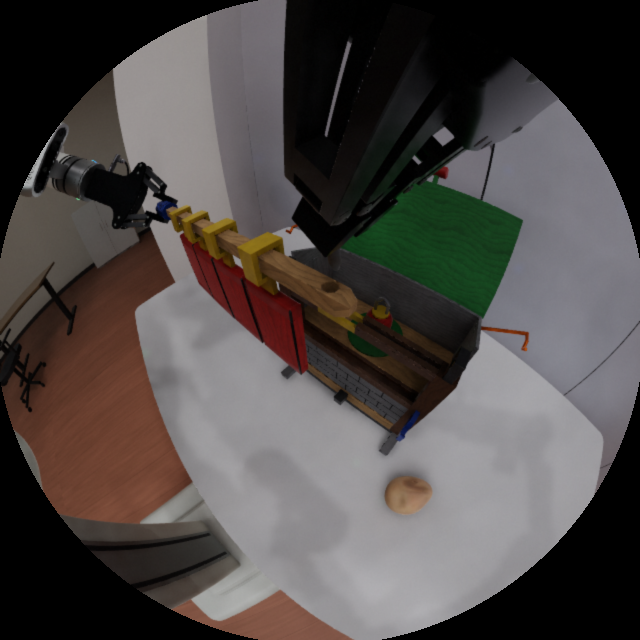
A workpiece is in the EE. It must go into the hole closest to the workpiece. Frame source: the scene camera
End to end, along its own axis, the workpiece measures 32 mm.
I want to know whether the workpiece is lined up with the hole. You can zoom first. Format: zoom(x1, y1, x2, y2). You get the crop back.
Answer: zoom(290, 220, 390, 320)
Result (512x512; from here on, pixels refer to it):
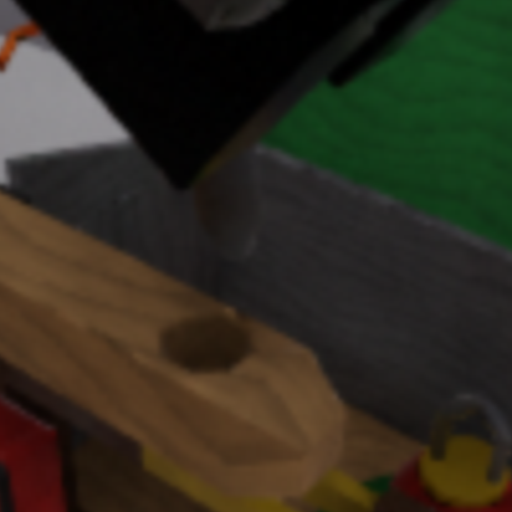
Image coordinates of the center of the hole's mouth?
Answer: [205, 342]
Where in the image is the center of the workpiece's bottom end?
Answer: [236, 255]
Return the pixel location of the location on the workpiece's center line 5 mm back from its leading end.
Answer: [228, 199]
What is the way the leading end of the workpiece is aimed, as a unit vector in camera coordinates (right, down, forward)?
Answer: [0.17, 0.71, 0.69]
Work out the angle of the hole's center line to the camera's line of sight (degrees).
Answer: 51°
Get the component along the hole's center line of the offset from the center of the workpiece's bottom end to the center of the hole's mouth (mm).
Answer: 1.3 mm
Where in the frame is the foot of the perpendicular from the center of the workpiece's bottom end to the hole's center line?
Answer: [205, 328]
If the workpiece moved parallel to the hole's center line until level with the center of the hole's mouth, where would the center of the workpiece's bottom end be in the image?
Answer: [236, 269]
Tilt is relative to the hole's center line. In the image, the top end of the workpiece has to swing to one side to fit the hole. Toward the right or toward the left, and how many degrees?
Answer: Toward the right, 8°
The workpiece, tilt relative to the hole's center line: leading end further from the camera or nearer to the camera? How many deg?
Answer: nearer, 3°
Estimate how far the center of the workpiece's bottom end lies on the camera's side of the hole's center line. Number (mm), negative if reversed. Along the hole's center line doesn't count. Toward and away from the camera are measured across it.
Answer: -9.1
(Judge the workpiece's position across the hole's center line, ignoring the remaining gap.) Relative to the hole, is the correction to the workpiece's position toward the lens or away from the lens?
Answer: Toward the lens
